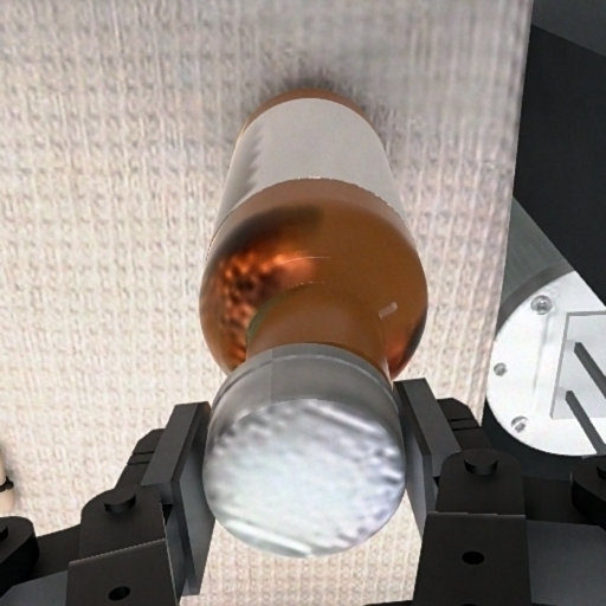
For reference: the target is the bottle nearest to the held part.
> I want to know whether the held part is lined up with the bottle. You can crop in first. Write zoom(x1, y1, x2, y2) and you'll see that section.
zoom(90, 266, 430, 606)
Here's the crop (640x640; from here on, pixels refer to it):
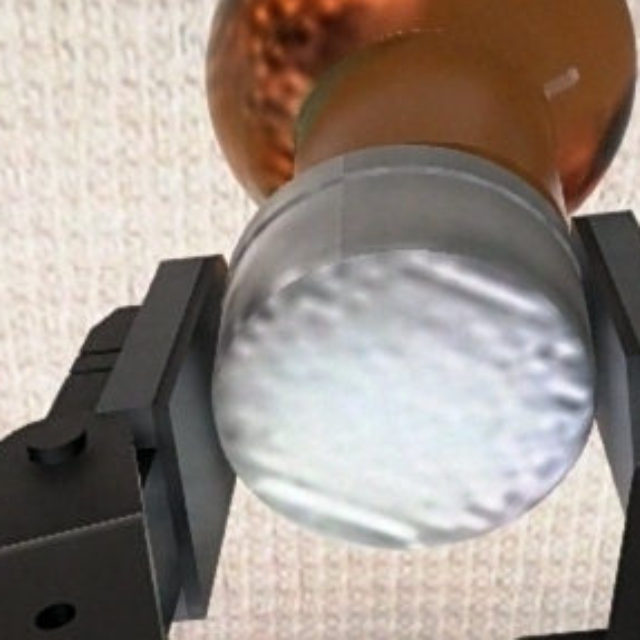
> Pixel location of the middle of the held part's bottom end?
(404, 300)
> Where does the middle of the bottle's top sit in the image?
(428, 264)
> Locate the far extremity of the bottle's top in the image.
(435, 376)
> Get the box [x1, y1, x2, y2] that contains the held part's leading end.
[224, 143, 581, 440]
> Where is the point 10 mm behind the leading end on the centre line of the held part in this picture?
(407, 354)
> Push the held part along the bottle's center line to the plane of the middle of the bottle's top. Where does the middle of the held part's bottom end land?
(402, 267)
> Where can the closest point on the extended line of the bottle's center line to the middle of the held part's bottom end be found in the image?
(431, 297)
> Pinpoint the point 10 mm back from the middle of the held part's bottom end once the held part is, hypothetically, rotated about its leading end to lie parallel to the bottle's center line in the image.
(408, 358)
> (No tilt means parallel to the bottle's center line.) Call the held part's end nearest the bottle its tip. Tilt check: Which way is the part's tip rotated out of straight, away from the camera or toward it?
The tip is rotated 2.8° away from the camera.
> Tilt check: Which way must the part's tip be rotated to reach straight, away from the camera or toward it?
The tip must be rotated 2.8° toward the camera.
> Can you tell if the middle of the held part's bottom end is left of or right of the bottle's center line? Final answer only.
left
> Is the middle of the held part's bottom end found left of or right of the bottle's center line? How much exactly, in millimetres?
3.1 mm left
